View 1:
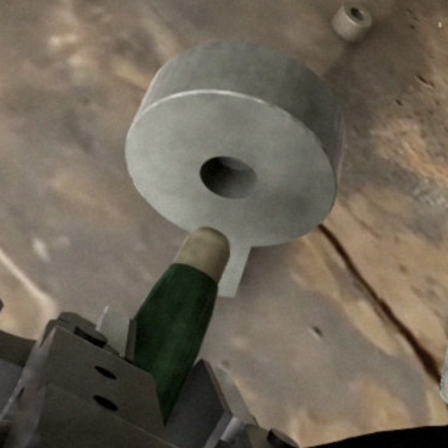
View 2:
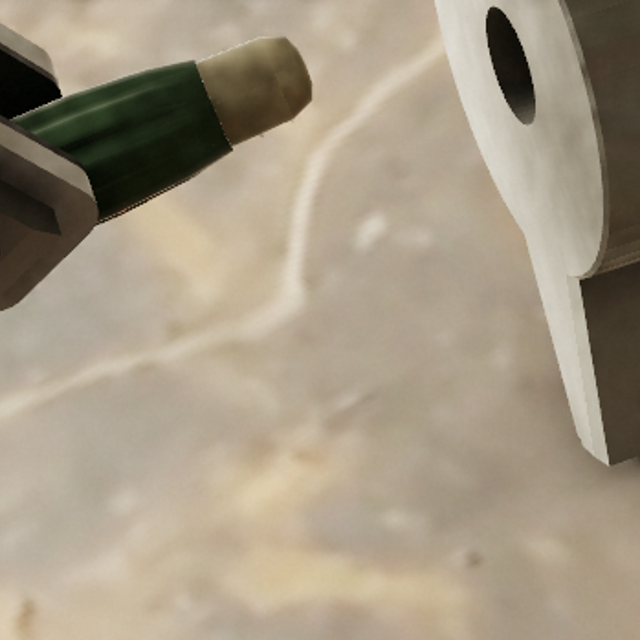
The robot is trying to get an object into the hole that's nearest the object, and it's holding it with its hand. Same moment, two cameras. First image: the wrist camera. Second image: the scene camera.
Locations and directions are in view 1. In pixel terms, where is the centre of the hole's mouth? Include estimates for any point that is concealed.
(228, 178)

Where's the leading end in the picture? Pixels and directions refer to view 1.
(214, 234)

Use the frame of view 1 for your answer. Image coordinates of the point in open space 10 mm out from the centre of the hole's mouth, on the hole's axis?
(220, 205)

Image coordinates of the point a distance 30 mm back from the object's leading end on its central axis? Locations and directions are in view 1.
(159, 348)

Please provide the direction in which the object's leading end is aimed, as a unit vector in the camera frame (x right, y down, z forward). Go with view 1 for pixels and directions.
[0.37, -0.80, 0.48]

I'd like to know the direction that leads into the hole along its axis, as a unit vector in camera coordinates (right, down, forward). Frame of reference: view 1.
[0.20, -0.75, 0.63]

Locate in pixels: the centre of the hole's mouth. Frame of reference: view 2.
(510, 66)

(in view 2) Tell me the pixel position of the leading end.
(306, 65)

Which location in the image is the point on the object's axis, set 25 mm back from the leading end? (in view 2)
(121, 144)

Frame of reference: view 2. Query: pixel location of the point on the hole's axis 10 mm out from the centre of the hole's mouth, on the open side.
(437, 89)

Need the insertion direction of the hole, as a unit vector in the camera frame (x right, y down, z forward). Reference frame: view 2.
[0.93, -0.31, 0.18]

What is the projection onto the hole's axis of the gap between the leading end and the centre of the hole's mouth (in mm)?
26.4 mm

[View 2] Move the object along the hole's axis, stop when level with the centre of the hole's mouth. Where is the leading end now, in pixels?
(502, 4)

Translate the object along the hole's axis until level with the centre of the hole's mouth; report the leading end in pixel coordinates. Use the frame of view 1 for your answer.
(238, 156)

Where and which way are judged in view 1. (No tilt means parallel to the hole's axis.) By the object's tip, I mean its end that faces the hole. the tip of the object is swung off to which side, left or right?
right

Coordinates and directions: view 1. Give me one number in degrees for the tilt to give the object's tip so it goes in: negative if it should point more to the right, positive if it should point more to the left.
+8°

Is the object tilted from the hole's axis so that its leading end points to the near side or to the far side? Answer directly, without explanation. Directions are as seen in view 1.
Near side

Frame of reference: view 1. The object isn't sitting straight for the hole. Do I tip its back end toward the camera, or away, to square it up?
Toward

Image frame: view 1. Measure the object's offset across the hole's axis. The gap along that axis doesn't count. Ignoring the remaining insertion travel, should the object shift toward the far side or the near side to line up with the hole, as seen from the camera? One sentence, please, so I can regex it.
It should shift toward the far side.
